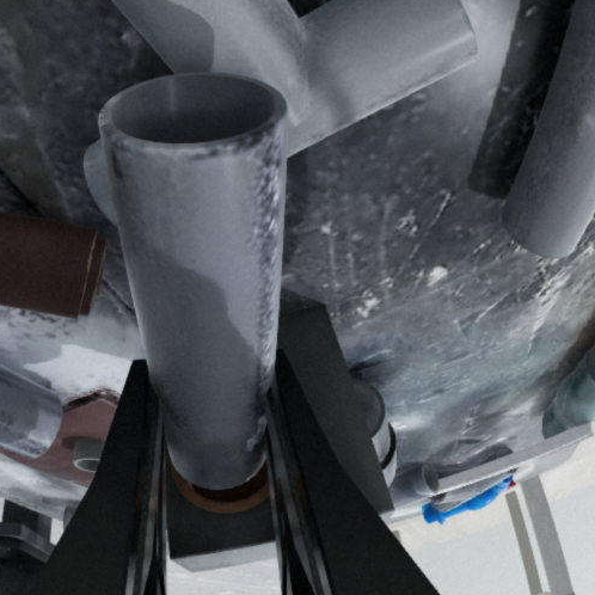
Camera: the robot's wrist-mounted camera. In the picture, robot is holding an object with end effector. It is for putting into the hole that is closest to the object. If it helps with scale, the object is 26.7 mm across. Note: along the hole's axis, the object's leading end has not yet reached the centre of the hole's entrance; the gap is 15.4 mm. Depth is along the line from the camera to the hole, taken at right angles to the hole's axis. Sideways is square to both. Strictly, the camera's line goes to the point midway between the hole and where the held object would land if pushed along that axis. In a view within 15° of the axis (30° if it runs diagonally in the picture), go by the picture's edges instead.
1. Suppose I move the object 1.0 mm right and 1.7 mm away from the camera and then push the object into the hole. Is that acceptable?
No. Tilt the object's tail end 9° left and 3° toward the camera, pivoting on its leading end. Then make that move, and slide it straight in.
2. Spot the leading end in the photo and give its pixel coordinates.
(218, 445)
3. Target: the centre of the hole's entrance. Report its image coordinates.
(227, 458)
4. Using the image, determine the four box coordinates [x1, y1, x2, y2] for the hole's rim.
[181, 417, 274, 502]
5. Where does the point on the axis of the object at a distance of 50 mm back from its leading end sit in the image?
(209, 327)
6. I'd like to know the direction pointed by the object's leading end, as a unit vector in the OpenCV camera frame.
[0.04, 0.78, 0.62]
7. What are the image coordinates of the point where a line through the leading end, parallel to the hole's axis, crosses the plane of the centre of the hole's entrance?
(227, 464)
